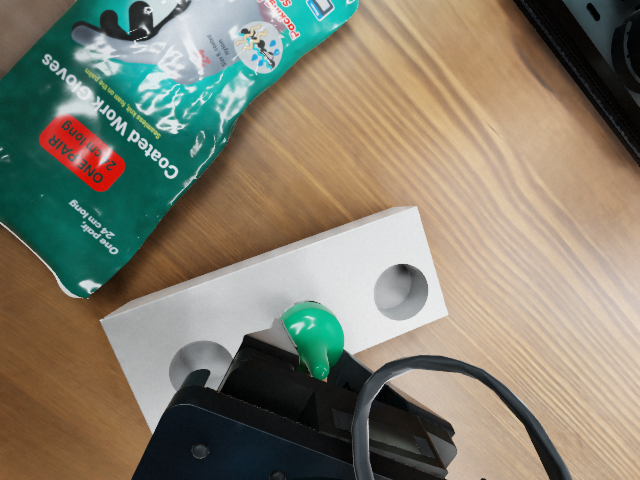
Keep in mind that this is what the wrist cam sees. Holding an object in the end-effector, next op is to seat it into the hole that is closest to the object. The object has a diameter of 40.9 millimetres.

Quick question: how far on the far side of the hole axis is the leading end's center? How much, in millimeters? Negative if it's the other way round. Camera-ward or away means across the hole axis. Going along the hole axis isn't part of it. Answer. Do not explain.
-6
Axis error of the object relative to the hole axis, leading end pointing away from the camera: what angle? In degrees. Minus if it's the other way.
1
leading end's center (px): (307, 334)
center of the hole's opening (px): (306, 330)
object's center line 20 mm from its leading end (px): (312, 348)
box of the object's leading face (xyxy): [274, 301, 340, 367]
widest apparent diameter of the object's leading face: 68 px
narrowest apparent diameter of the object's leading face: 63 px
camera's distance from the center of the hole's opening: 21.8 cm
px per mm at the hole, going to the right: 1.5
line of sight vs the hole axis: 22°
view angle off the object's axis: 22°
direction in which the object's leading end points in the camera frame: [-0.16, -0.06, 0.98]
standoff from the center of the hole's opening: 23 mm
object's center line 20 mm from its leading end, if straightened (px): (312, 349)
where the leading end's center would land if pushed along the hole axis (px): (304, 321)
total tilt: 1°
